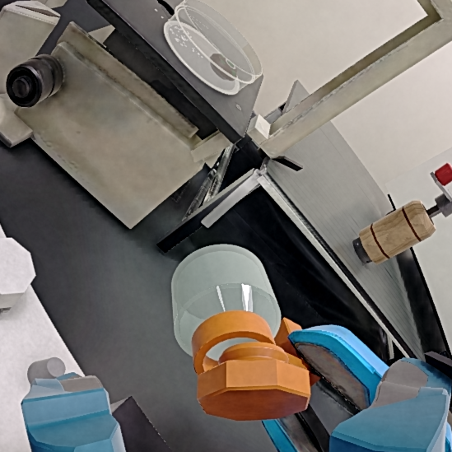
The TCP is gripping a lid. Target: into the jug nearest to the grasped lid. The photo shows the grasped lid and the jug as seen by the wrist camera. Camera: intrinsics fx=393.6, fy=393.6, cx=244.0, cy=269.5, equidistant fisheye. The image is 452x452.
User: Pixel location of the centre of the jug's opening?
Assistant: [236, 361]
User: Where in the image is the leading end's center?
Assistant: [253, 356]
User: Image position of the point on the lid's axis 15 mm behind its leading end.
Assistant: [254, 388]
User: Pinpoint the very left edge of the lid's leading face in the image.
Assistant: [220, 357]
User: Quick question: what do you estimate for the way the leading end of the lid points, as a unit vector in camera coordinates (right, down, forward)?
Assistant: [-0.01, -0.80, 0.60]
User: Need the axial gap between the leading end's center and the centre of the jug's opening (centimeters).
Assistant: 1.0
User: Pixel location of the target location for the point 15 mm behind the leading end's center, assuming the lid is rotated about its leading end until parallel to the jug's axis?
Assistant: [260, 382]
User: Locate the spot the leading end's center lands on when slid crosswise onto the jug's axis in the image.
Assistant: [239, 377]
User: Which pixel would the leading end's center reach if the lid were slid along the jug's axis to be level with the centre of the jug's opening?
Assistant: [248, 339]
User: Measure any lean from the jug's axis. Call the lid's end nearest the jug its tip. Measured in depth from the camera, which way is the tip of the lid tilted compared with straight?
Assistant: Toward the camera
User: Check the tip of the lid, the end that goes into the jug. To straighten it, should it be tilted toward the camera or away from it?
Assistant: Away from it
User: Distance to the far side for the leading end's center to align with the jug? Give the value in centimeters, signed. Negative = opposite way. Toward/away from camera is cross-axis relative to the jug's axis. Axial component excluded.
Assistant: 1.2
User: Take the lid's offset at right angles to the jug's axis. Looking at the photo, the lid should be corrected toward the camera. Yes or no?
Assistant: No
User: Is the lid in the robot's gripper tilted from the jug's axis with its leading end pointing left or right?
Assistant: Right
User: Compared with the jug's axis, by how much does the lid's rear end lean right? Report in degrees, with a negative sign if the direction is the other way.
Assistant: -11.9
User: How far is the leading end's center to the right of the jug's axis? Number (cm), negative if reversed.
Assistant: 0.8
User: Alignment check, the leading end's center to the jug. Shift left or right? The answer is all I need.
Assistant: Left
